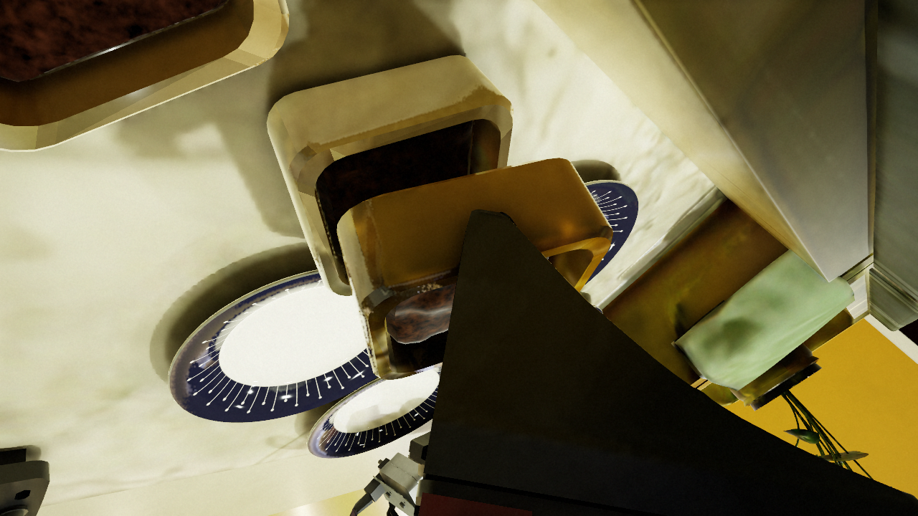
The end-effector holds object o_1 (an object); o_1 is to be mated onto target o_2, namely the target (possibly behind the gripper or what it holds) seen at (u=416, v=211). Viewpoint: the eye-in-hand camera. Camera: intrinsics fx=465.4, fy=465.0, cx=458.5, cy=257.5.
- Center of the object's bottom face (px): (452, 241)
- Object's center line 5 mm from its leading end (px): (455, 250)
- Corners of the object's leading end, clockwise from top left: (336, 201), (570, 149), (522, 265), (361, 311)
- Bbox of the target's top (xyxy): [284, 93, 519, 305]
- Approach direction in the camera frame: [-0.45, -0.71, 0.53]
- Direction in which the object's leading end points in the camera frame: [-0.34, -0.82, 0.46]
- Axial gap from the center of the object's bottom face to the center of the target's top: 16 mm
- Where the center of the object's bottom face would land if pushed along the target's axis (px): (435, 216)
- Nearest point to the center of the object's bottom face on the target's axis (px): (432, 237)
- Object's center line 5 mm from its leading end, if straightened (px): (457, 249)
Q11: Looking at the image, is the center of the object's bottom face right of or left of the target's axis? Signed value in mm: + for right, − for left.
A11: 6
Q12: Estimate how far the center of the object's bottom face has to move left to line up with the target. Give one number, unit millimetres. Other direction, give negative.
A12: 6
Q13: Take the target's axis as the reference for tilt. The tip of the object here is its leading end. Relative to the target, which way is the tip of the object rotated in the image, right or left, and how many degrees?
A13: Right, 9 degrees
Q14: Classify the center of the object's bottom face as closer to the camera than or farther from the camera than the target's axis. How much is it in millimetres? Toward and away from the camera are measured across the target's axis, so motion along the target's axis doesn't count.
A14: Farther, 10 mm
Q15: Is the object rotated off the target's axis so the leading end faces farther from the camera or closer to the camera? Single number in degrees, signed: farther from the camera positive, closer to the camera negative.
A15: -5
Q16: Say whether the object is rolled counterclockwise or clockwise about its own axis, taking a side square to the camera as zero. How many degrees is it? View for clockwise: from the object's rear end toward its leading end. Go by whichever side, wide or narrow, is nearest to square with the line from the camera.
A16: Clockwise, 16°
